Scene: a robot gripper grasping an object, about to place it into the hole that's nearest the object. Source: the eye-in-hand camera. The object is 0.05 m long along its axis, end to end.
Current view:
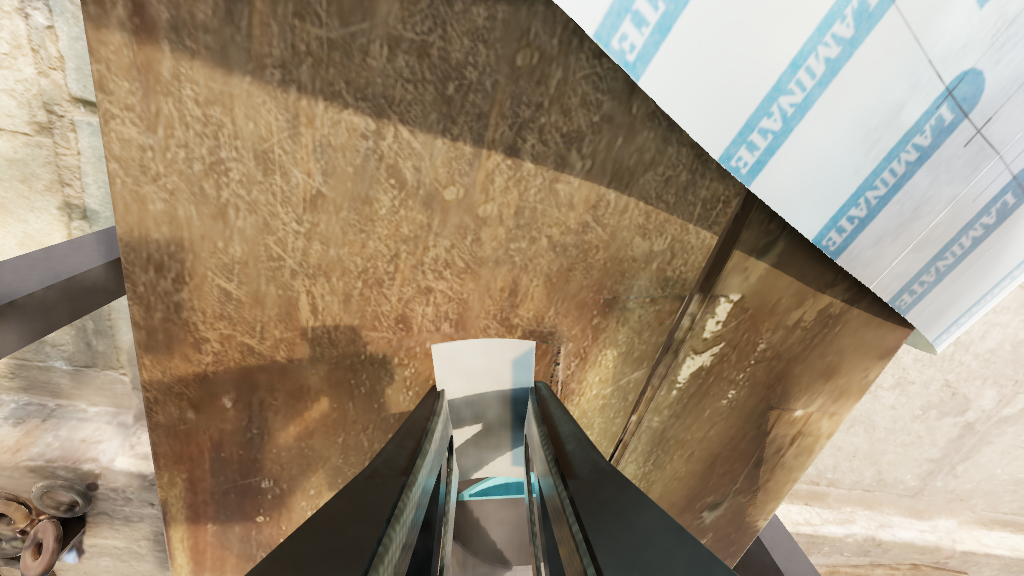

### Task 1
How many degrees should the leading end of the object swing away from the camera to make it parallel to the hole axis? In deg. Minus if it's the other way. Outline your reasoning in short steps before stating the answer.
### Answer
If it were straight, the object would be seen about 39° from end-on
It's seen about 32° from end-on
Its rear end leans 39 - 32 = 7° nearer to the camera, so its leading end points further from the camera
So: -7
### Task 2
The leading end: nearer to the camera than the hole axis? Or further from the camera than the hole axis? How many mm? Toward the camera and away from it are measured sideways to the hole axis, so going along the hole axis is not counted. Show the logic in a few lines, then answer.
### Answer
Leading end at (489, 478), hole at (517, 483)
Gap along the axis ≈ 3.2 mm
Pushed straight in, it lands at (490, 486)
Its miss has a component of 1.8 px nearer to the camera
Scale that way ≈ 3.05 px/mm
Offset = 1.8 / 3.05 = 0.6 mm
So: nearer, 0.6 mm
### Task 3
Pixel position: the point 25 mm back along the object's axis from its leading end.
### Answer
(487, 419)
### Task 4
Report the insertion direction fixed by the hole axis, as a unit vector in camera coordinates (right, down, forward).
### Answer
[0.00, 0.91, 0.42]
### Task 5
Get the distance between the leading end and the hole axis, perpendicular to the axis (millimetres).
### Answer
7.8 mm
